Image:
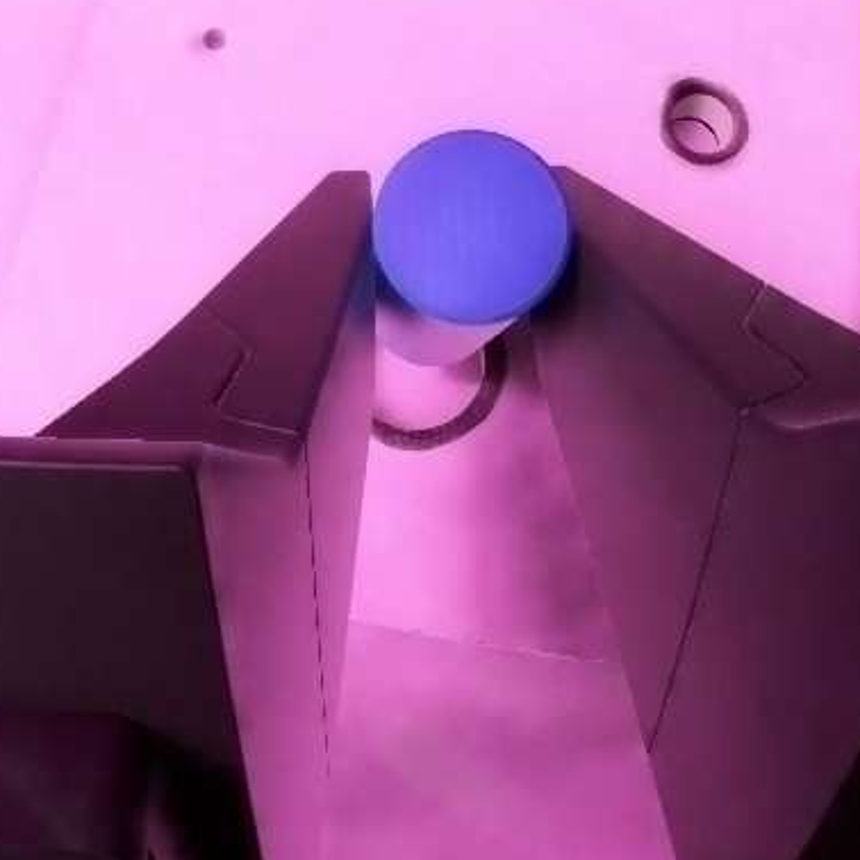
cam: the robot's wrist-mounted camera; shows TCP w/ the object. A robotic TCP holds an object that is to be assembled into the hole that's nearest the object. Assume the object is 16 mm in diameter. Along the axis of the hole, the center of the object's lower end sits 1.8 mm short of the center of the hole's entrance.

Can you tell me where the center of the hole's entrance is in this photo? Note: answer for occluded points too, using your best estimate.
(415, 361)

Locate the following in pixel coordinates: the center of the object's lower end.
(431, 302)

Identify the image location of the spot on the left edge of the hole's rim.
(345, 361)

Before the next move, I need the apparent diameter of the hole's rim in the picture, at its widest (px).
140 px

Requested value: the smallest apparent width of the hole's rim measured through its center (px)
134 px

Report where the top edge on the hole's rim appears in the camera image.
(414, 293)

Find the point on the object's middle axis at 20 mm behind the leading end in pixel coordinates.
(444, 278)

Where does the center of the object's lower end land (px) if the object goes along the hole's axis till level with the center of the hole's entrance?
(432, 305)

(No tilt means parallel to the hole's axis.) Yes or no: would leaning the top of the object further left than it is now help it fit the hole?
yes

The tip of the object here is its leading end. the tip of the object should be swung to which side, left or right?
right

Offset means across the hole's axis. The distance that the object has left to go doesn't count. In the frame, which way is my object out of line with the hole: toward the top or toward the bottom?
top

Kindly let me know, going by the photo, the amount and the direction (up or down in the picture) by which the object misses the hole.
Up, 7.0 mm

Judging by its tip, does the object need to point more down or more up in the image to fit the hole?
down

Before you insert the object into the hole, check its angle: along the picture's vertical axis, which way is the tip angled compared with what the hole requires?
Up

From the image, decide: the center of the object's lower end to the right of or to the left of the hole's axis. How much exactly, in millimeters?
right, 2.1 mm

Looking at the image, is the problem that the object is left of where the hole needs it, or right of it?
It's right of it.
